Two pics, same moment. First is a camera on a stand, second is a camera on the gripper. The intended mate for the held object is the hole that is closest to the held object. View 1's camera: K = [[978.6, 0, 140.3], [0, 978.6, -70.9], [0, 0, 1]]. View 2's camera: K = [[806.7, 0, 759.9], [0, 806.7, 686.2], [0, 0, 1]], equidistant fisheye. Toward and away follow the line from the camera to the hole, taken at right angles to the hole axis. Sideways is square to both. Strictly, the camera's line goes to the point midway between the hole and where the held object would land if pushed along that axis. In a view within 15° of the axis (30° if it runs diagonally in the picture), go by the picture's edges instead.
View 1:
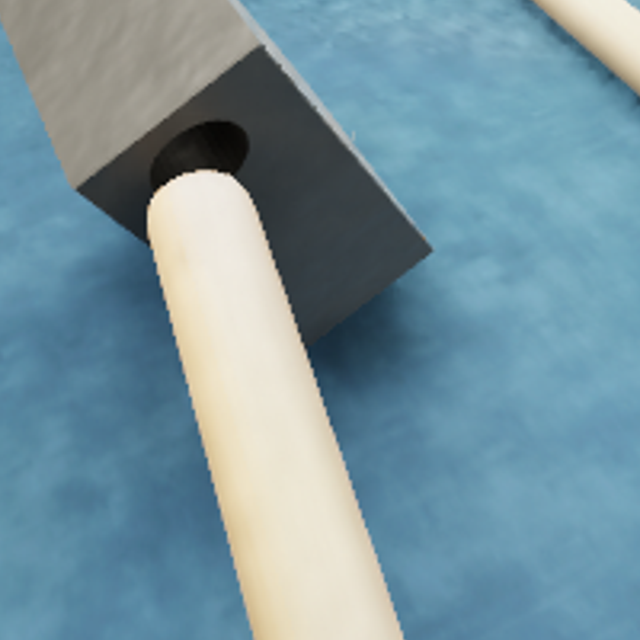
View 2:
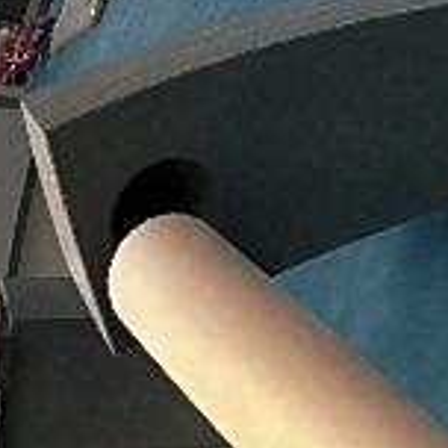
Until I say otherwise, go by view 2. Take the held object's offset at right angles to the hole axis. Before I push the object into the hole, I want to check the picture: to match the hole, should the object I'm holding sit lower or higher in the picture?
higher
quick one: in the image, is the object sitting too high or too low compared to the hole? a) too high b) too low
b
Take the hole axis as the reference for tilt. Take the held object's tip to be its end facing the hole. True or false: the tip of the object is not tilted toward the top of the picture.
False
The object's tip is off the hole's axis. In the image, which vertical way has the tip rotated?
Up
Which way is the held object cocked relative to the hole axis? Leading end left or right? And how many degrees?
left, 4°
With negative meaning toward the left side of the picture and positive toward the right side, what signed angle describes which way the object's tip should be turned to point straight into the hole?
+4°
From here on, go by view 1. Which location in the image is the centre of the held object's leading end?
(191, 186)
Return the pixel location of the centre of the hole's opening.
(199, 161)
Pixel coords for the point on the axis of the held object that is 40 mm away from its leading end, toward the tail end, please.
(280, 507)
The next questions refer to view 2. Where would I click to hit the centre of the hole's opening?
(167, 218)
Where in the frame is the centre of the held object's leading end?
(150, 257)
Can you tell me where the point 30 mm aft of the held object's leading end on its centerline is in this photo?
(266, 377)
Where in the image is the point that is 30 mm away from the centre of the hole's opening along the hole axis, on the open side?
(235, 283)
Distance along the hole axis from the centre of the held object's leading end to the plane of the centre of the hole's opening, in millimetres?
5.9 mm
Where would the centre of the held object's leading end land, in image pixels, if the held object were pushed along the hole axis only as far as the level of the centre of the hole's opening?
(140, 246)
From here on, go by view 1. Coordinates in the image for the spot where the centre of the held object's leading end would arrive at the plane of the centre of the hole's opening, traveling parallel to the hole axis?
(174, 156)
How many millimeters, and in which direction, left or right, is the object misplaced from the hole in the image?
2.8 mm, left
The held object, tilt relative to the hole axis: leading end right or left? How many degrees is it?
right, 12°
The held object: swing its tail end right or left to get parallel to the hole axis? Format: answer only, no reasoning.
right
